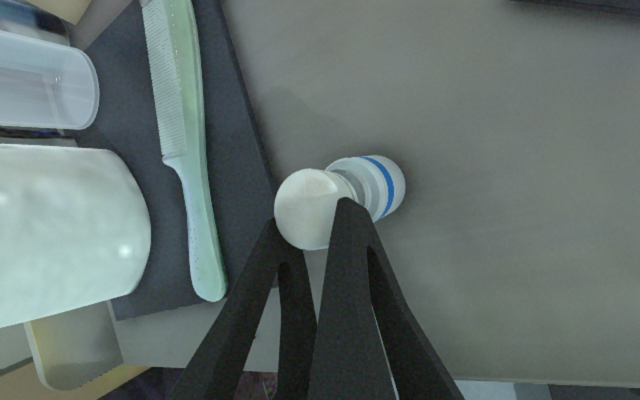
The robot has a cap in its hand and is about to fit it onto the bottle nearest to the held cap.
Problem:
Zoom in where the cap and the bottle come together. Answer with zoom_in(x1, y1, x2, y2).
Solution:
zoom_in(290, 130, 430, 270)
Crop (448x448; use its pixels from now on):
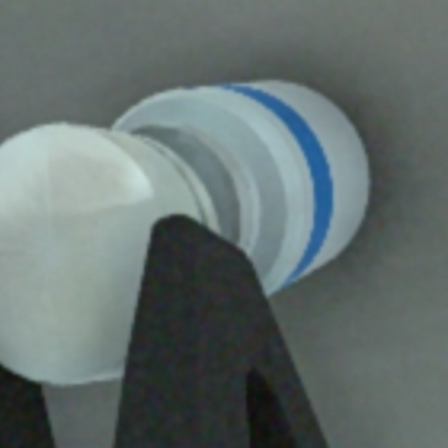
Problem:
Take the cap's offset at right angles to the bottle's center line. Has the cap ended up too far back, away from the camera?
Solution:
Yes
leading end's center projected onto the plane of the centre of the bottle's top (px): [144, 242]
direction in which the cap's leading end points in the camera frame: [0.50, 0.03, 0.87]
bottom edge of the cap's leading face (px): [135, 375]
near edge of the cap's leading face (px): [218, 222]
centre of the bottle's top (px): [157, 215]
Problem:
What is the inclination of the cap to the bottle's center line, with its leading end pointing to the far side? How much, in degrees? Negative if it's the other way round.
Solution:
3
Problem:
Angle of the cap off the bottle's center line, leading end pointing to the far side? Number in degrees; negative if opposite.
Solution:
3
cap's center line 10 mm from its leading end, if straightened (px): [60, 270]
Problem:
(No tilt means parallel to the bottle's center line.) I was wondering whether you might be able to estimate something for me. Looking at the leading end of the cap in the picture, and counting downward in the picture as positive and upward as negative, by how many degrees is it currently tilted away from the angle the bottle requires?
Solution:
+9°
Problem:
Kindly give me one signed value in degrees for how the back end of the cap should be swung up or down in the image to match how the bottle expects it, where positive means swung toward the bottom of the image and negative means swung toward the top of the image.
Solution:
+9°
